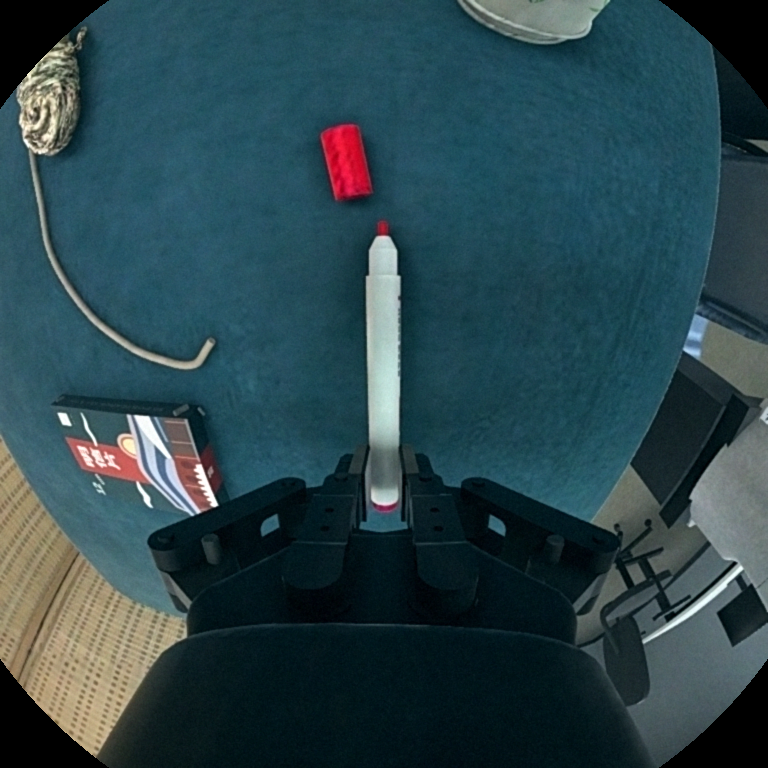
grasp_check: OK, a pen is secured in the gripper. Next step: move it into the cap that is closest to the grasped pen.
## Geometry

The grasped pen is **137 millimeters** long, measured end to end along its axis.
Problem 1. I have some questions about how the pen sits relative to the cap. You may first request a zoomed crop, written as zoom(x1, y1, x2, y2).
zoom(310, 150, 460, 300)
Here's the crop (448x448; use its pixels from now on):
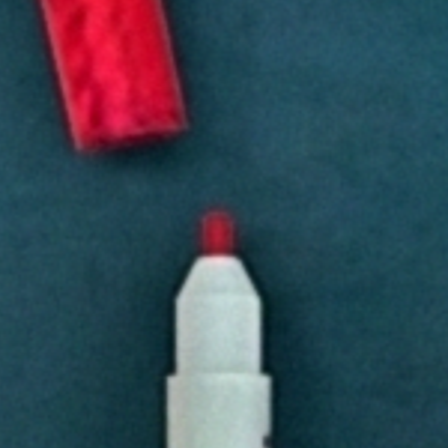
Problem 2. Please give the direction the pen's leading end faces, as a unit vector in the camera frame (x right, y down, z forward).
[-0.01, -0.97, -0.26]
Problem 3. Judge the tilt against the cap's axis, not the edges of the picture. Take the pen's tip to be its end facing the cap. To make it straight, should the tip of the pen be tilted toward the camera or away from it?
The tip should be tilted 15° toward the camera.
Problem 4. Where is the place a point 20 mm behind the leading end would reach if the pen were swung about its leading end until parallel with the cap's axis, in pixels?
(244, 344)
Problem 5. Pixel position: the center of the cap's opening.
(132, 140)
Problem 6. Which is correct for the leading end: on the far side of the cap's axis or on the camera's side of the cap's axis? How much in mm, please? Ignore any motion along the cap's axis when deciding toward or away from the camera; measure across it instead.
Can't tell exactly from this view: somewhere between 6 mm to the camera's side and 17 mm to the far side. A closer look or another angle would help.
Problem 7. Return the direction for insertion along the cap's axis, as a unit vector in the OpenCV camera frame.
[-0.19, -0.85, -0.49]
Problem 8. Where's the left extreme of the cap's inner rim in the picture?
(85, 151)
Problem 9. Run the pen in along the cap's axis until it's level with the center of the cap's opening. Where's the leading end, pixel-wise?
(199, 126)
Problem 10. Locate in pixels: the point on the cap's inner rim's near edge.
(130, 137)
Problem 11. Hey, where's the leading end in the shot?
(217, 213)
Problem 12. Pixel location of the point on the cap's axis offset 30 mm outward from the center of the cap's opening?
(176, 338)
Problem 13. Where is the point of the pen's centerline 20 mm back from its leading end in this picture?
(218, 348)
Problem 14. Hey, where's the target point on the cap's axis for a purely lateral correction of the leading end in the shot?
(151, 226)
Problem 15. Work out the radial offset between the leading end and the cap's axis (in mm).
10
